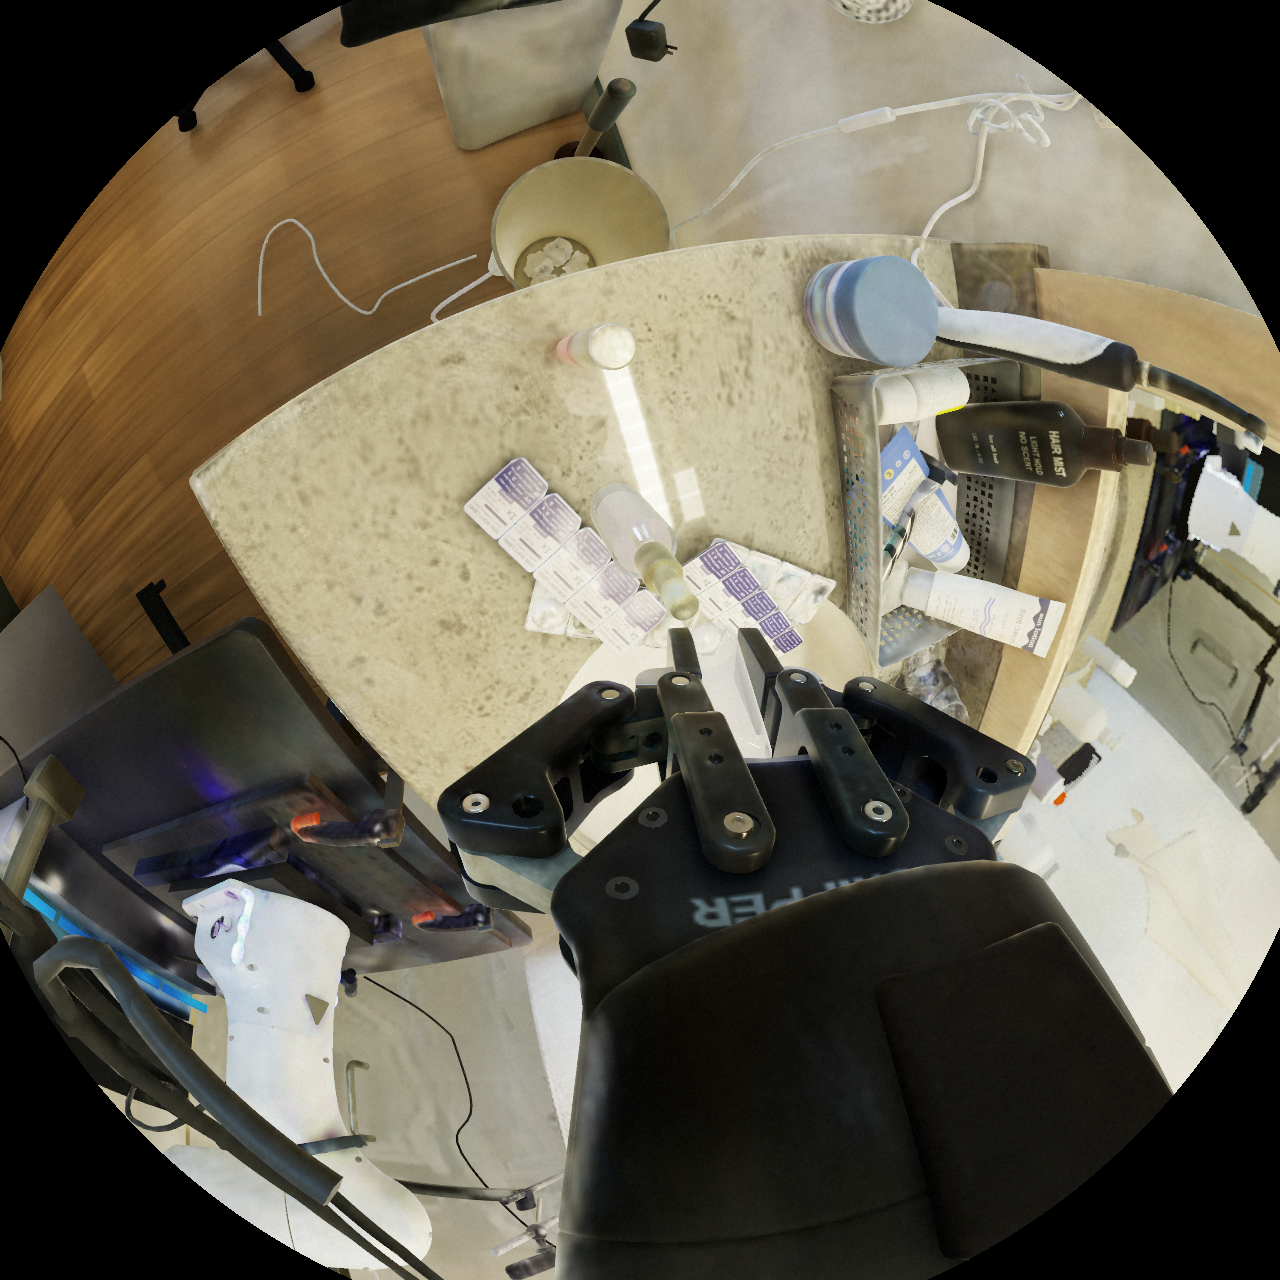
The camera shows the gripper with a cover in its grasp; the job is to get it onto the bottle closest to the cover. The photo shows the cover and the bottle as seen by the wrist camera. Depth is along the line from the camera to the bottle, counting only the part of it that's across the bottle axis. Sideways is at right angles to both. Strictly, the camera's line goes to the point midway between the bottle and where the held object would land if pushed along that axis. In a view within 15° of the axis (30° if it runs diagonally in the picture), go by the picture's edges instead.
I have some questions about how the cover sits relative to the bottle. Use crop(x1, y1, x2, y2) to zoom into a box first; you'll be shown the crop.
crop(650, 550, 830, 730)
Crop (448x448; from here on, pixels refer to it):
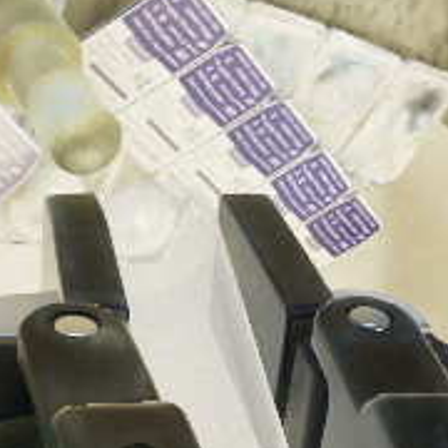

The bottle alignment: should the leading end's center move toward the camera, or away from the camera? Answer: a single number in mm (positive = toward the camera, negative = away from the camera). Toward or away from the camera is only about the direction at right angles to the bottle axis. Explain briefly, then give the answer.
Leading end at [146, 237], bottle at [89, 146]
Gap along the axis ≈ 22.9 mm
Pushed straight on, it lands at [94, 158]
Its miss has a component of 12.4 px away from the camera
Scale that way ≈ 5.03 px/mm
Offset = 12.4 / 5.03 = 2.5 mm
Answer: 2.5

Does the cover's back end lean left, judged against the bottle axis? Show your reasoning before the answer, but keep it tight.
Leading end at [146, 237]
30 mm back along its center line: [183, 381]
If it were straight, that would be at [231, 368]
The difference has a component of 47.8 px left
At about 7.89 px/mm, that's 47.8 / 7.89 = 6.1 mm
Its back end leans asin(6.1 / 30) = 12° that way, so its leading end points right
Answer: Yes

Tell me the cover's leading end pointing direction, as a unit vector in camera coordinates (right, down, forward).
[-0.05, -0.60, 0.80]

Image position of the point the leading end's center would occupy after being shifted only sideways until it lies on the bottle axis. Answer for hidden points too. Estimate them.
[142, 225]

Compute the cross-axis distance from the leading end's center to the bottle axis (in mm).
2.5
